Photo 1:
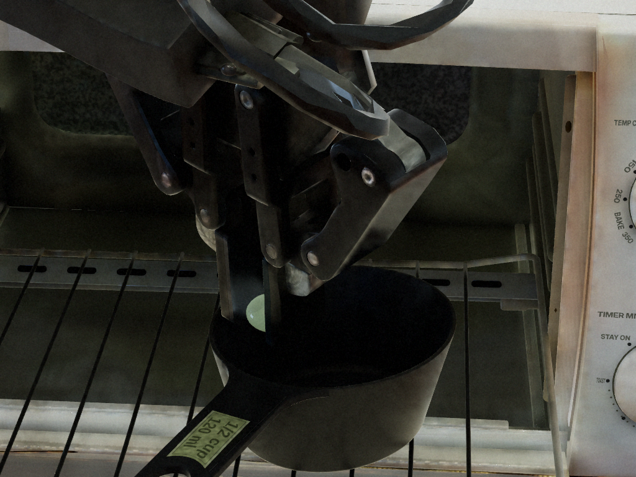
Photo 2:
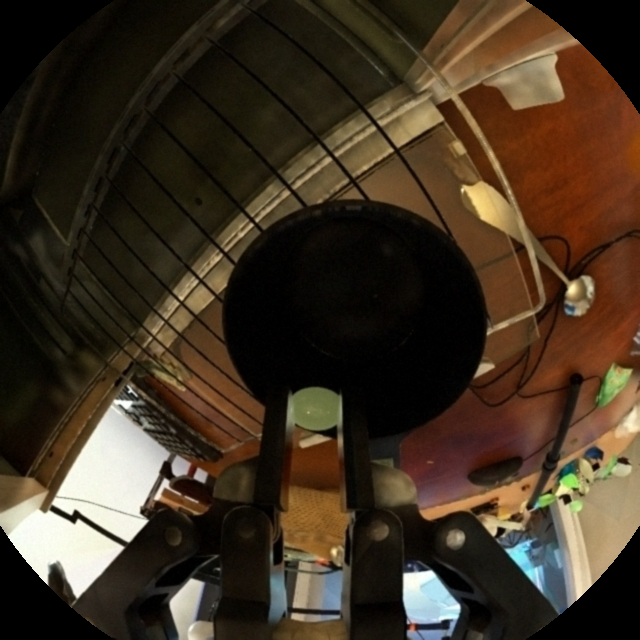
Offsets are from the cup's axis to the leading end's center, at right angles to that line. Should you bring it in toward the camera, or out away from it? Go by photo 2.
In toward the camera

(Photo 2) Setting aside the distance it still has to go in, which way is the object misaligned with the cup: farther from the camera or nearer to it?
Farther

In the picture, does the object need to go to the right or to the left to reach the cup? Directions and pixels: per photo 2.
It needs to go to the right.

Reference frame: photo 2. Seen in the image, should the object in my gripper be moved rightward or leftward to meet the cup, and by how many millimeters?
Rightward, 12.2 mm

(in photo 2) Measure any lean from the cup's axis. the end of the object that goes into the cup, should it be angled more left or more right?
right
